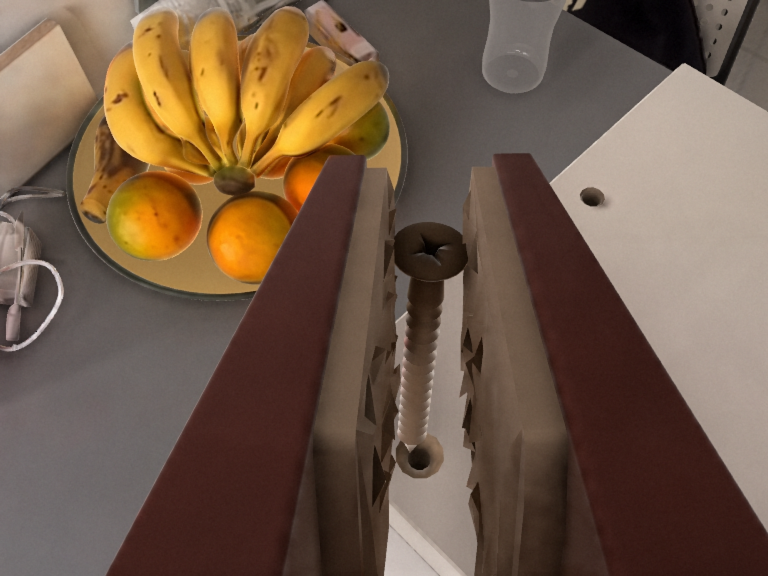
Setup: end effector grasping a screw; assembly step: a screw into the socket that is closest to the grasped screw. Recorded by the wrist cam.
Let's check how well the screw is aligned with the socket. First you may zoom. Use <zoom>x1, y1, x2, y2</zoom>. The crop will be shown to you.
<zoom>230, 236, 570, 576</zoom>
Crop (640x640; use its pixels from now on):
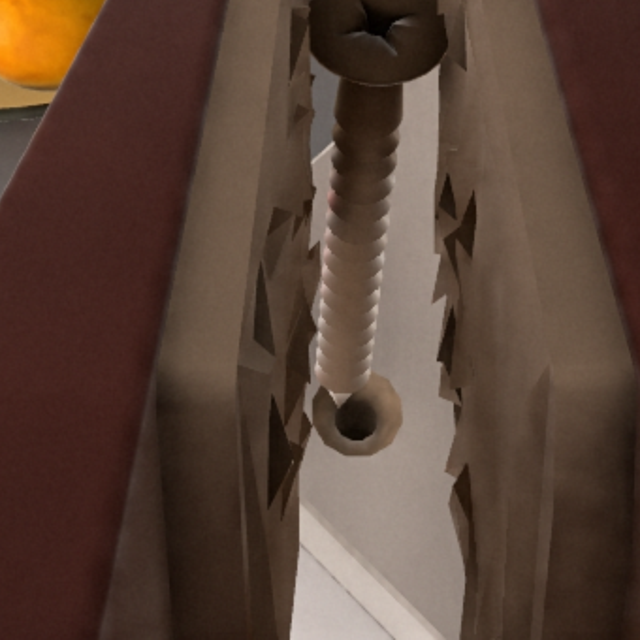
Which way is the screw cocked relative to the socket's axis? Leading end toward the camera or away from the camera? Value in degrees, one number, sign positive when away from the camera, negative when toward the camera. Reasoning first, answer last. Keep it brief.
Leading end at [338, 408]
30 mm back along its center line: [368, 113]
If it were straight, that would be at [355, 217]
The difference has a component of 111.4 px away from the camera
At about 17.62 px/mm, that's 111.4 / 17.62 = 6.3 mm
Its tail end leans asin(6.3 / 30) = 12° that way, so its leading end points toward the camera
Final answer: -12
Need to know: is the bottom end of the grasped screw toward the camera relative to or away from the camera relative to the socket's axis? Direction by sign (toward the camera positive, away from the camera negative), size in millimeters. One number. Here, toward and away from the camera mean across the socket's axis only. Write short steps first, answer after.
Leading end at [338, 408], socket at [357, 411]
Gap along the axis ≈ 22.7 mm
Pushed straight in, it lands at [331, 494]
Its miss has a component of 85.0 px toward the camera
Scale that way ≈ 11.94 px/mm
Offset = 85.0 / 11.94 = 7.1 mm
Final answer: 7.1
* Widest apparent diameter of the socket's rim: 78 px
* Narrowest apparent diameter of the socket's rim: 74 px
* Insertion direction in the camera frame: [0.00, 0.50, 0.86]
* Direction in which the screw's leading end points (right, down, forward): [-0.02, 0.67, 0.74]
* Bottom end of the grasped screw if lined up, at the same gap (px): [369, 312]
